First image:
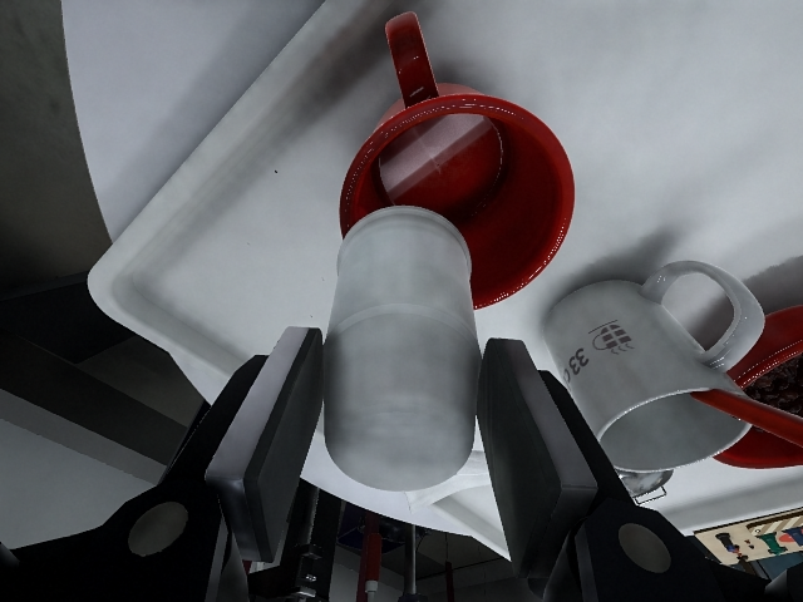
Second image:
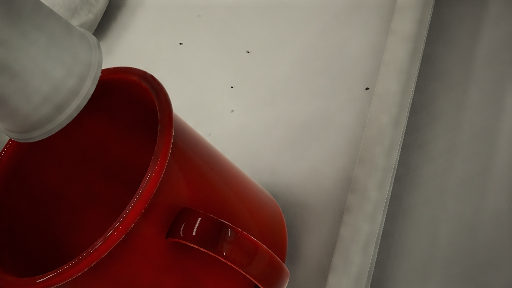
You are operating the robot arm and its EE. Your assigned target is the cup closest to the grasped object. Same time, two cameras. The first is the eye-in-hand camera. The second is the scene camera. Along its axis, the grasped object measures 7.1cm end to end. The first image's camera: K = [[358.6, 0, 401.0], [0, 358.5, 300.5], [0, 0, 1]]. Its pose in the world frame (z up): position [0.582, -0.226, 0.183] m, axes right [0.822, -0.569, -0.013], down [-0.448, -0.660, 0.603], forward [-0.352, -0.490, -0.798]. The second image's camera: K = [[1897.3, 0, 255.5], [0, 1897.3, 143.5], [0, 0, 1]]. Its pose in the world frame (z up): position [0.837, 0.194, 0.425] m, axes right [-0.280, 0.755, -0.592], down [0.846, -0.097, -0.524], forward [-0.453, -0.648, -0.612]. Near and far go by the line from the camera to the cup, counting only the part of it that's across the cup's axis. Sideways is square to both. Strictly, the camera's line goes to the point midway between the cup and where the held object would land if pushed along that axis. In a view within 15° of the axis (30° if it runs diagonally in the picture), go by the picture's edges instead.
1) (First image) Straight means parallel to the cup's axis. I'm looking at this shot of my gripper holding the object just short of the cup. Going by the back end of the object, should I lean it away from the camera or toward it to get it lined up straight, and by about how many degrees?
Away from the camera, 3°

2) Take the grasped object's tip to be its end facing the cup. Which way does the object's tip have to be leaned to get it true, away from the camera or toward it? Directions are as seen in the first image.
Toward

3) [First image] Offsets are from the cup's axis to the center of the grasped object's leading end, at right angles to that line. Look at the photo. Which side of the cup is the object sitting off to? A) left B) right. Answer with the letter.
A

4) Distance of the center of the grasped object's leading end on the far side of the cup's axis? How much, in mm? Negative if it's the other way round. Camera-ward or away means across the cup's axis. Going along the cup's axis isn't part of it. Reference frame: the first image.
0.2
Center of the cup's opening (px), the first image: (455, 227)
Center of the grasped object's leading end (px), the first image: (403, 269)
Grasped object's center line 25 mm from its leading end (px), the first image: (402, 311)
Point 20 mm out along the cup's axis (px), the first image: (461, 252)
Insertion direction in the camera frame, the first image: [0.01, -0.60, 0.80]
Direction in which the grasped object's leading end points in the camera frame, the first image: [0.02, -0.56, 0.83]
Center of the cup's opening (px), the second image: (66, 173)
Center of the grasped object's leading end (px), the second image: (51, 86)
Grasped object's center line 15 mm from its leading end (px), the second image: (23, 62)
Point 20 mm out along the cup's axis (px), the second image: (28, 144)
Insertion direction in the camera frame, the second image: [0.59, 0.52, 0.61]
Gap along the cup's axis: 26.4 mm
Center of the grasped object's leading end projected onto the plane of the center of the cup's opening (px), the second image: (100, 126)
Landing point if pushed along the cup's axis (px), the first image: (404, 234)
